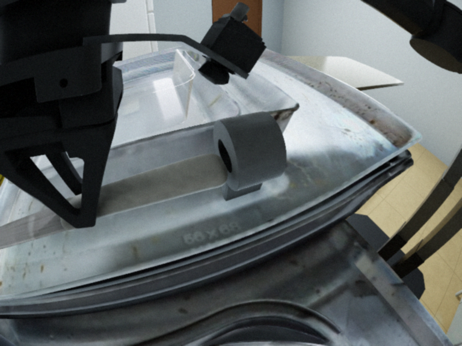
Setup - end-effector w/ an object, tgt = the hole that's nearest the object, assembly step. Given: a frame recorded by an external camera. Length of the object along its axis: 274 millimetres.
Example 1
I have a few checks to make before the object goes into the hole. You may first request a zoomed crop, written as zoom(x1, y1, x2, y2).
zoom(90, 100, 240, 250)
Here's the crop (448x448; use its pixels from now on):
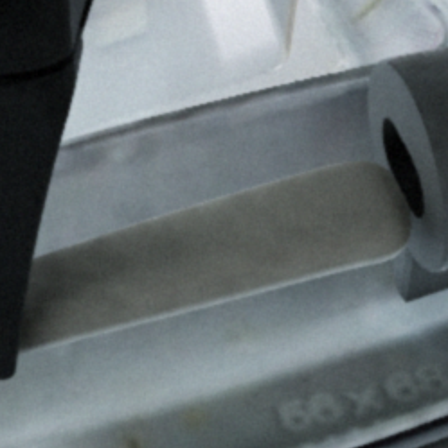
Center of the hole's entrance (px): [402, 167]
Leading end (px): [401, 200]
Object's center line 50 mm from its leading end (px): [186, 263]
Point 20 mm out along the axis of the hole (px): [317, 189]
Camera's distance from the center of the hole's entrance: 14.3 cm
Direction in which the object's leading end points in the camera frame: [0.92, -0.28, 0.26]
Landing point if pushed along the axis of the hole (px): [409, 198]
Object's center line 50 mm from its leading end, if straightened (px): [185, 259]

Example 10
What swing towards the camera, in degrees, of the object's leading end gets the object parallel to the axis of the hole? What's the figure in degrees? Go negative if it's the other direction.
0

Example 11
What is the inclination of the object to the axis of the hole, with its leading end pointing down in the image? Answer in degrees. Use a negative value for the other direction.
-1
